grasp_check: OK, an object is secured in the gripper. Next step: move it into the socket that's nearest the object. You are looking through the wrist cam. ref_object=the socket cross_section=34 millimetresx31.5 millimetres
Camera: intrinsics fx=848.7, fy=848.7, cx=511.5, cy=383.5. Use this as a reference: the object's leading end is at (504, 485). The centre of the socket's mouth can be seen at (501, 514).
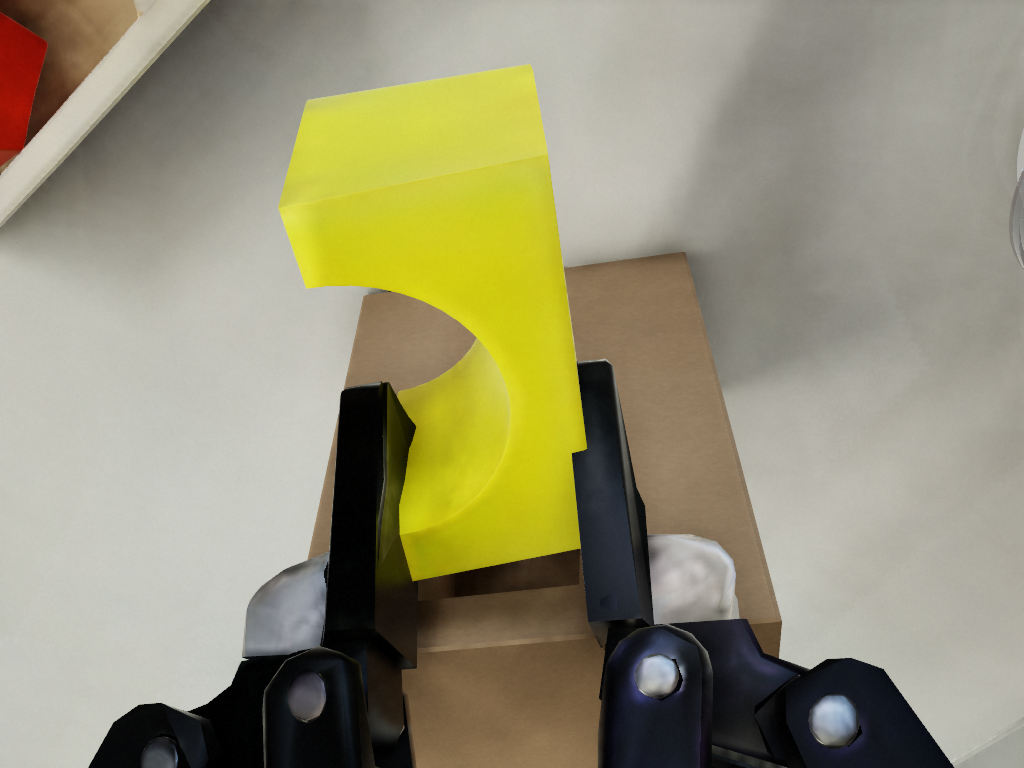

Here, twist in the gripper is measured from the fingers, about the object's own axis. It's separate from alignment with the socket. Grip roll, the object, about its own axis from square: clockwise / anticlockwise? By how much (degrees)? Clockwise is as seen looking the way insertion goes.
Anticlockwise, 6°
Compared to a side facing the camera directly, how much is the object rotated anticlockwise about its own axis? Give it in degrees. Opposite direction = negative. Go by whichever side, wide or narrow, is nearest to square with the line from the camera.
-4
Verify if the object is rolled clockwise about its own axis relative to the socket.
No
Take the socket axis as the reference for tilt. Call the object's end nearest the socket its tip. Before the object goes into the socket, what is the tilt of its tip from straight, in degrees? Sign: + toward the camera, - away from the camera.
+5°
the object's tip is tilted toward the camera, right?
yes
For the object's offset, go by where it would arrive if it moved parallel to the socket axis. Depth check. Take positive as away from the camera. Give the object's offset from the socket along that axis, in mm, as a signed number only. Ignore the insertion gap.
-9
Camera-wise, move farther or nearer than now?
Farther
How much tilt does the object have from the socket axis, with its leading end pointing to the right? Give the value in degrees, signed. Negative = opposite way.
-2
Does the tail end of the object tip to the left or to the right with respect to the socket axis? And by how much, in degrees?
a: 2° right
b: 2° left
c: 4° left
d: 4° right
a
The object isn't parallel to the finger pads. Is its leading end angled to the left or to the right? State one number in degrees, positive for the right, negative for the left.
0
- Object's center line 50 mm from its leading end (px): (442, 207)
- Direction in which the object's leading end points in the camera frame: [0.15, 0.78, 0.61]
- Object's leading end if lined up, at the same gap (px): (483, 449)
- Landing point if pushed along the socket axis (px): (521, 550)
